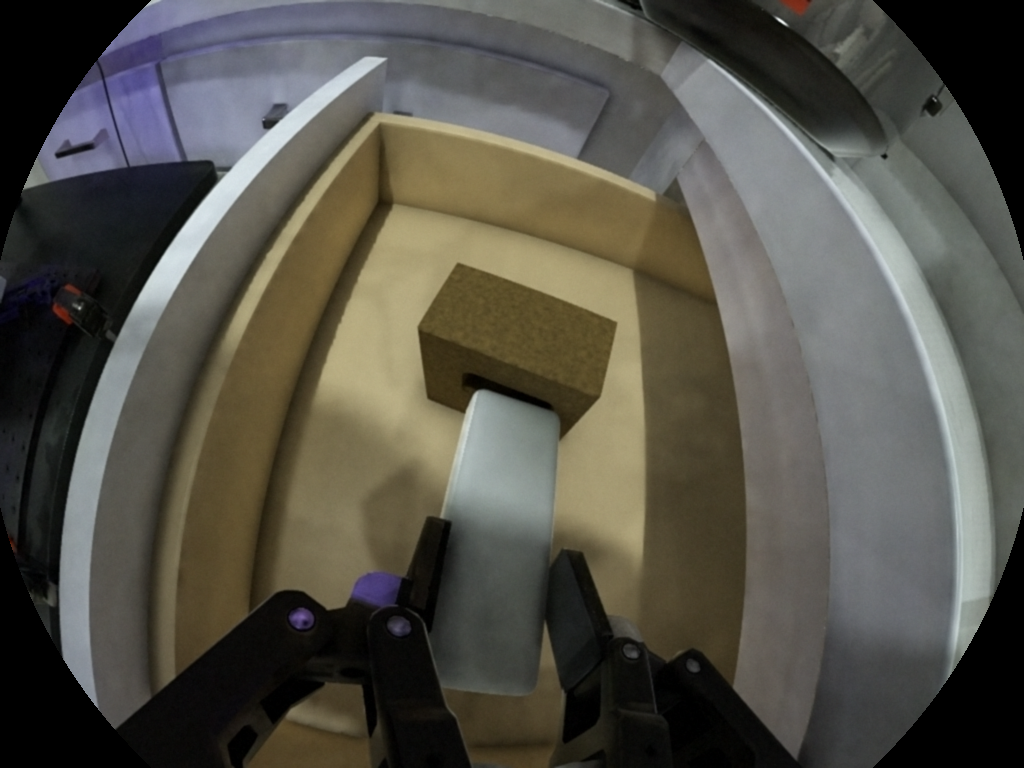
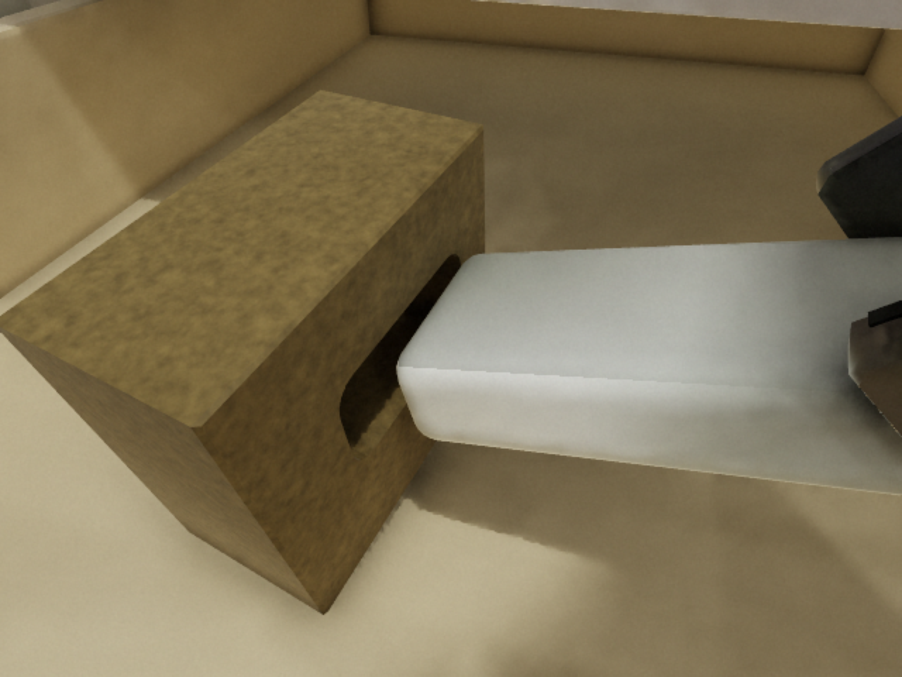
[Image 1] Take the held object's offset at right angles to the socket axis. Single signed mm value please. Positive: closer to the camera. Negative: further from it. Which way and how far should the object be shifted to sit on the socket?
-0.9
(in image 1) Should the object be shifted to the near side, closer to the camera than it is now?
No
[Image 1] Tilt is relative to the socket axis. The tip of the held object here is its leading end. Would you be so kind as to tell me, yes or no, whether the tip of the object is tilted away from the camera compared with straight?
Yes
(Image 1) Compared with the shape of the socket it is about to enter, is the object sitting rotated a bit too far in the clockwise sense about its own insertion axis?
Yes
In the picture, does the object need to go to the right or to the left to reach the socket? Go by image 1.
It needs to go to the left.
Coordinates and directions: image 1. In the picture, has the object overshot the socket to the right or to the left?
It has overshot to the right.
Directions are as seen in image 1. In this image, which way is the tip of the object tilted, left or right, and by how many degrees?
Left, 9 degrees
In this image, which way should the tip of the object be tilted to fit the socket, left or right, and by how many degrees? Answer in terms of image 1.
Right, 9 degrees
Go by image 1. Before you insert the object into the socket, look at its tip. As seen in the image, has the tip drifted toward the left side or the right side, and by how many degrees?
The left side, 9 degrees
